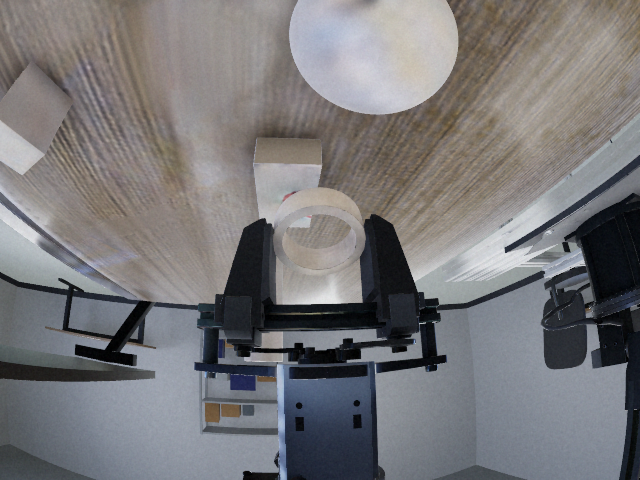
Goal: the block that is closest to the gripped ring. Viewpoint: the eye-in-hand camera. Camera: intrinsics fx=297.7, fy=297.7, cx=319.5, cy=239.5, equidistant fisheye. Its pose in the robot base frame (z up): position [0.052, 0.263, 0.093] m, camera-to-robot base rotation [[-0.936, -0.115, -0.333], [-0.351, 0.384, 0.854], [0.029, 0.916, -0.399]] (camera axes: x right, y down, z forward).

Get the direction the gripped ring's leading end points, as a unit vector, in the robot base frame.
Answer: [-0.14, 0.41, -0.90]

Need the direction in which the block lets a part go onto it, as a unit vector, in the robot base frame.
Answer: [0.00, 0.00, -1.00]

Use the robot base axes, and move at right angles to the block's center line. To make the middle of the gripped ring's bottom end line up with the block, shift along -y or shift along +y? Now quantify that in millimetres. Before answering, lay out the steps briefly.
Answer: Move right ≈ -15.7 mm, along [-0.95, -0.30, 0.00]
Move farther from the camera ≈ 0.9 mm, along [-0.30, 0.95, 0.00]
y: -15.7 × -0.3 + 0.9 × 0.95 = 5.6 mm
Answer: +y, 5.6 mm

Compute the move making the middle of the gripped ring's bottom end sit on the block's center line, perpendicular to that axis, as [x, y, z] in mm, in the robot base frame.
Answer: [14.7, 5.5, 0.0]

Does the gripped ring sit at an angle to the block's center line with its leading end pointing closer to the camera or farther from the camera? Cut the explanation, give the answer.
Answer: Farther
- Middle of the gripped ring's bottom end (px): [318, 223]
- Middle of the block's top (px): [286, 201]
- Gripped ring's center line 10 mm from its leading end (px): [318, 237]
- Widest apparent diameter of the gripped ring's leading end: 86 px
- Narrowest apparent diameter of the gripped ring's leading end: 68 px
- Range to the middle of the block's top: 14.9 cm
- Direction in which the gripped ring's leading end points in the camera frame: [-0.04, -0.66, 0.75]
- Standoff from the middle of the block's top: 13.2 mm
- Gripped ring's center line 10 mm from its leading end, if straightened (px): [318, 243]
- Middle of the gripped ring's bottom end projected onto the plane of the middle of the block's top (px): [317, 200]
